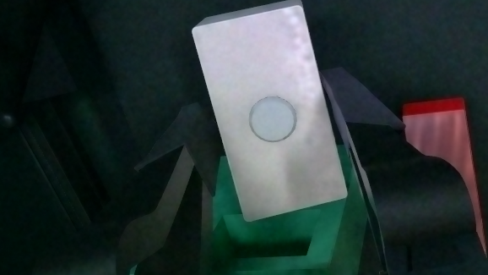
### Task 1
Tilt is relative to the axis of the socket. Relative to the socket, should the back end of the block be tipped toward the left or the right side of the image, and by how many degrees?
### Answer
Toward the left side, 1.5 degrees

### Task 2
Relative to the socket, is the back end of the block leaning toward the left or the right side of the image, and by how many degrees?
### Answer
Toward the right side, 1.5 degrees

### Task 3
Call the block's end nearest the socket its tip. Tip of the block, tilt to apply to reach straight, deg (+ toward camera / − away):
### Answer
-4.0°

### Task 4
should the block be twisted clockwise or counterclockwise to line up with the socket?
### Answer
clockwise

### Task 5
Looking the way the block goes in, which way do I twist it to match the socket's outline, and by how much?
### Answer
Clockwise, 15.6°

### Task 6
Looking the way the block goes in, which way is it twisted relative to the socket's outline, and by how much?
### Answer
Counterclockwise, 15.6°

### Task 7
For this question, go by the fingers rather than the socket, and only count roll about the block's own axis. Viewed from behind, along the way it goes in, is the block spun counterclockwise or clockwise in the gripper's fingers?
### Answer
counterclockwise

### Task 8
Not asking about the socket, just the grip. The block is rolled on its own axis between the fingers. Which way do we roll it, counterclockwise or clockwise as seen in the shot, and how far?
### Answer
Clockwise, 1.5°

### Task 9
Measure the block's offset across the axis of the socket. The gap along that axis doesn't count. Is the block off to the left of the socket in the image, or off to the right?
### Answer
It's off to the right.

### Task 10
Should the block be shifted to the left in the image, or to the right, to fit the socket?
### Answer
It should be shifted to the left.

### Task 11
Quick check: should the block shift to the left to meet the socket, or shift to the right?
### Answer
It should shift to the left.
